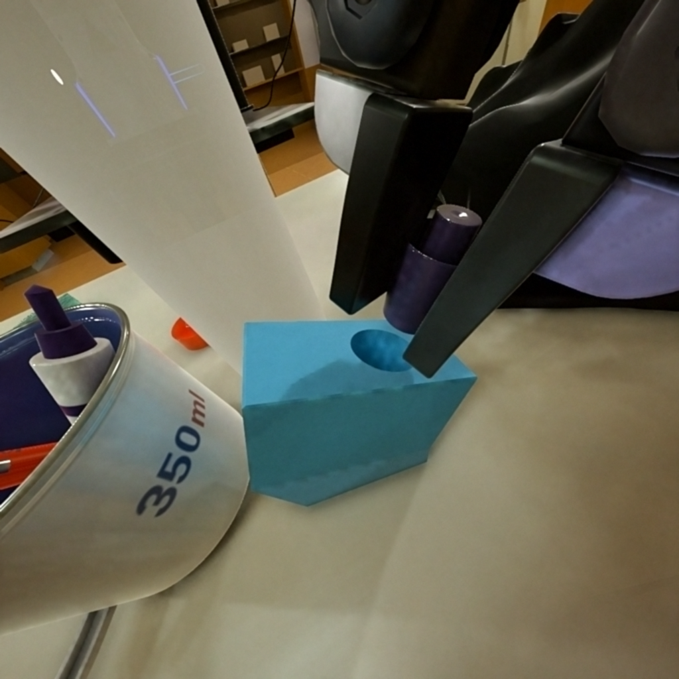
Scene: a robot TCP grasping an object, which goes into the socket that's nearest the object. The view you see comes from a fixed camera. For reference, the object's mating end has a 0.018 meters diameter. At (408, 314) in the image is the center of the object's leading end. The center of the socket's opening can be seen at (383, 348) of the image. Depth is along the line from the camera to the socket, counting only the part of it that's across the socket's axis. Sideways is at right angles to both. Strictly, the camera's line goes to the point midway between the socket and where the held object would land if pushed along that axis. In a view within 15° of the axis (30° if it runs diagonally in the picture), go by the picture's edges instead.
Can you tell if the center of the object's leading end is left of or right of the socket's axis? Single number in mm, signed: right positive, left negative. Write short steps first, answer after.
Leading end at (408, 314), socket at (383, 348)
Gap along the axis ≈ 13.2 mm
Pushed straight in, it lands at (395, 350)
Its miss has a component of 11.7 px right
Scale that way ≈ 3.22 px/mm
Offset = 11.7 / 3.22 = 3.6 mm
Answer: 3.6
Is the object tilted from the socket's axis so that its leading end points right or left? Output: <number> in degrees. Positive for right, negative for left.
-4
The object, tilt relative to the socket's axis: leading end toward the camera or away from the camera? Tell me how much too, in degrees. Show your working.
If it were straight, the object would be seen about 65° from end-on
It's seen about 48° from end-on
Its rear end leans 65 - 48 = 17° toward the camera, so its leading end points away from the camera
Answer: 17° away
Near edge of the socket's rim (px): (375, 368)
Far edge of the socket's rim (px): (390, 332)
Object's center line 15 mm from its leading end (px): (430, 271)
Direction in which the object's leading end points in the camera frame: [-0.11, 0.59, 0.80]
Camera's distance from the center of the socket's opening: 7.7 cm
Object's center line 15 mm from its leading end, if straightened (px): (428, 262)
